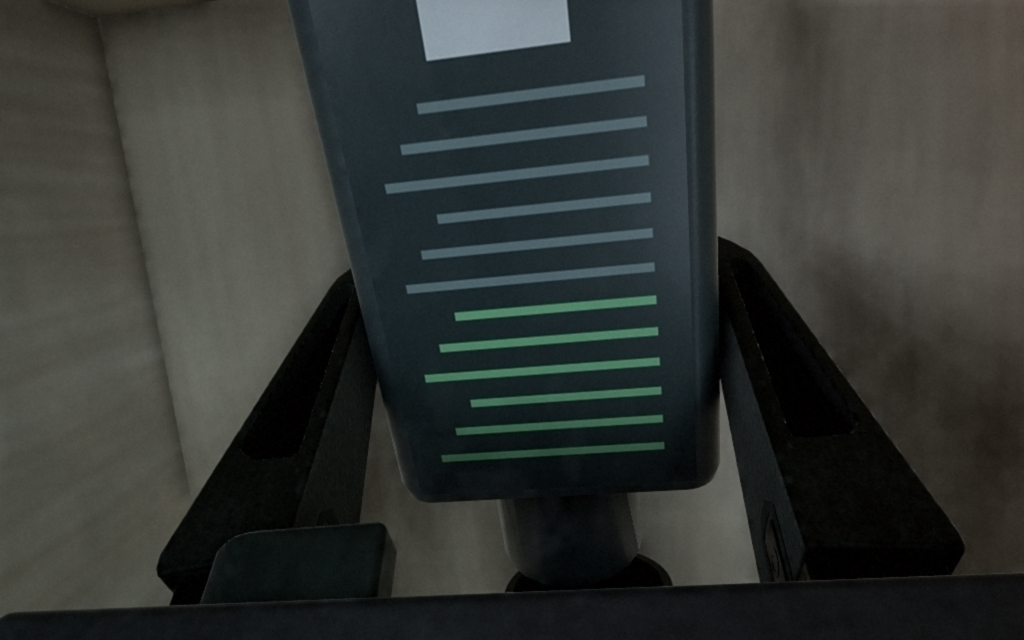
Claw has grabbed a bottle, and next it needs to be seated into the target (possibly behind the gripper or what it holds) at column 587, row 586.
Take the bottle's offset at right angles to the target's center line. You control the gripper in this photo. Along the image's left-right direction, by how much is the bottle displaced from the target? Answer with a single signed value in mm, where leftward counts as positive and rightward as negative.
+1.9 mm

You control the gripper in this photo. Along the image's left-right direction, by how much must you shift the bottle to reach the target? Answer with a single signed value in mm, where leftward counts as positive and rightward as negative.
-1.9 mm

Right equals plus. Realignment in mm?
1.9 mm

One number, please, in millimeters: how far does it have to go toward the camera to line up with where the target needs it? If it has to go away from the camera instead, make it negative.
+8.6 mm

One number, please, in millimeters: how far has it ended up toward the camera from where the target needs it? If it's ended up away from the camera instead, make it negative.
-8.6 mm

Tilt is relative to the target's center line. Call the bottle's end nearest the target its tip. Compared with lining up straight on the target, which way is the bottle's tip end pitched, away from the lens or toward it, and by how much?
Away from the lens, 15°
